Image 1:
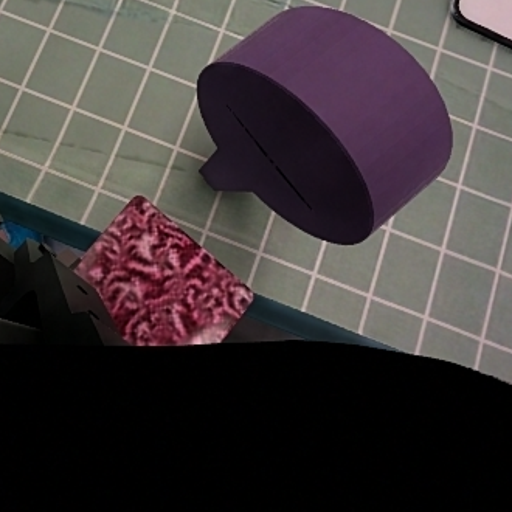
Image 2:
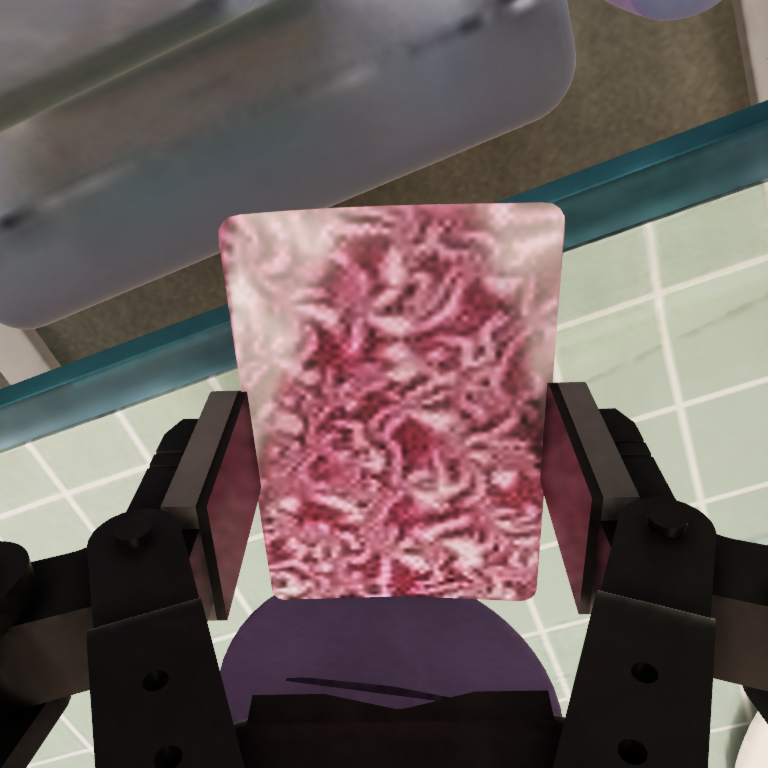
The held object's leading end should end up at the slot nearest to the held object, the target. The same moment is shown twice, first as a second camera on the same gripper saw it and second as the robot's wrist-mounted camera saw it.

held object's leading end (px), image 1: x=196, y=242
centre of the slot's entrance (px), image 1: x=268, y=157
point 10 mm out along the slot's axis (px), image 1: x=250, y=172
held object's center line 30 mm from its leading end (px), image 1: x=142, y=307
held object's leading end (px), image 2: x=403, y=598
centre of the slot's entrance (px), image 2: x=393, y=690
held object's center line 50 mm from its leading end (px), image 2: x=396, y=397
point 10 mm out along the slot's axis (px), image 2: x=400, y=664
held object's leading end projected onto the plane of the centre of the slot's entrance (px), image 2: x=370, y=737
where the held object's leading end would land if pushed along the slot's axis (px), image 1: x=293, y=163
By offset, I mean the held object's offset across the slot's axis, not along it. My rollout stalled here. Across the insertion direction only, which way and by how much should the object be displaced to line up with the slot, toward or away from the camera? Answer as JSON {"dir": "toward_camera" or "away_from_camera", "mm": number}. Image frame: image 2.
{"dir": "away_from_camera", "mm": 15.4}
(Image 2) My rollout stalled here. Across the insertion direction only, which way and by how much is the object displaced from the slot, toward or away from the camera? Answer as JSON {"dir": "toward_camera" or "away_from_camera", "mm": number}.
{"dir": "toward_camera", "mm": 15.4}
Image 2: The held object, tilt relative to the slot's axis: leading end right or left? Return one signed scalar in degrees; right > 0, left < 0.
+11
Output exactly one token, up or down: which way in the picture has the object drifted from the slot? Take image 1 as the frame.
down
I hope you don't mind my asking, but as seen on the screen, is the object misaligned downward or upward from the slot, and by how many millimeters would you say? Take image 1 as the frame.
Downward, 7.8 mm
